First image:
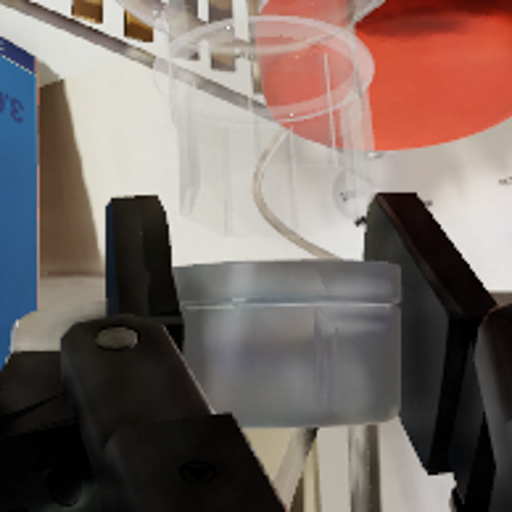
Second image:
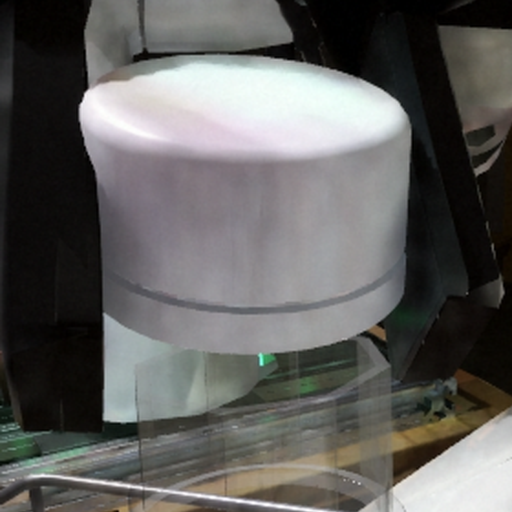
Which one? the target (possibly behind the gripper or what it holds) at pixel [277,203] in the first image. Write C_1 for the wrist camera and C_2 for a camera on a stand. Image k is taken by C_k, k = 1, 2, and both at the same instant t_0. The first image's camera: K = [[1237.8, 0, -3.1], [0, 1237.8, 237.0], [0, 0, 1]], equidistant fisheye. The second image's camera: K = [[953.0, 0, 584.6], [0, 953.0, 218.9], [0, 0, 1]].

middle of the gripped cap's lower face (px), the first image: [279, 269]
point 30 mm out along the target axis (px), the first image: [288, 428]
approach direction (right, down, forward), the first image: [0.03, -0.93, 0.37]
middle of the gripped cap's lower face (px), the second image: [251, 273]
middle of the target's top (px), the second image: [262, 365]
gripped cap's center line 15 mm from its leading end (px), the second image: [254, 141]
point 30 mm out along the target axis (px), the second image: [250, 80]
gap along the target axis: 10 mm
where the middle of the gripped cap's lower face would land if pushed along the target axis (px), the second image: [255, 361]
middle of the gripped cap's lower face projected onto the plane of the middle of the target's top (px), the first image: [275, 198]

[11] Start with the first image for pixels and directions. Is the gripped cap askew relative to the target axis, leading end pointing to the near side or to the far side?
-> near side

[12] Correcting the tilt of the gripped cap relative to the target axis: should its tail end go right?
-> yes

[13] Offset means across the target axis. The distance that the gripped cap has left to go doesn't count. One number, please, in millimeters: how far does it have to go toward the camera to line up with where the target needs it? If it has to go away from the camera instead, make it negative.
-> -2 mm

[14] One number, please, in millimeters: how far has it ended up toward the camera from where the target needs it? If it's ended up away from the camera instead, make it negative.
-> +2 mm
